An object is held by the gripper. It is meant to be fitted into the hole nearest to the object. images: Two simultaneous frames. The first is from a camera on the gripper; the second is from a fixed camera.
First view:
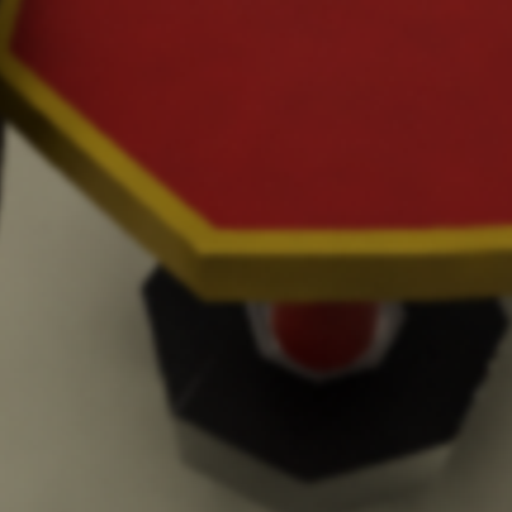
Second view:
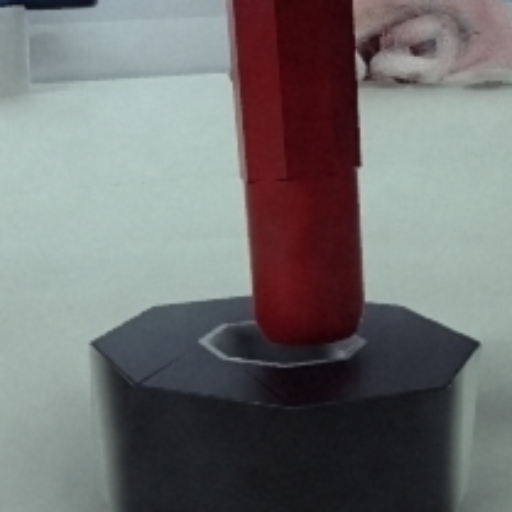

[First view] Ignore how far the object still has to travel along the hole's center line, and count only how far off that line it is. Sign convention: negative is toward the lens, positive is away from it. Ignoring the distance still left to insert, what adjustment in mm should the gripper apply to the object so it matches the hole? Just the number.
4.6
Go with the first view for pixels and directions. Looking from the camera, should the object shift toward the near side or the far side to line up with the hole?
Far side
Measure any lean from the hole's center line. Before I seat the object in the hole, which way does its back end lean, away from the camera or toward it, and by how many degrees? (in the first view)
Away from the camera, by 8 degrees.
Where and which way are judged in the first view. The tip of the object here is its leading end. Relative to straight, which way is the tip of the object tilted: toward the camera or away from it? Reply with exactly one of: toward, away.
toward
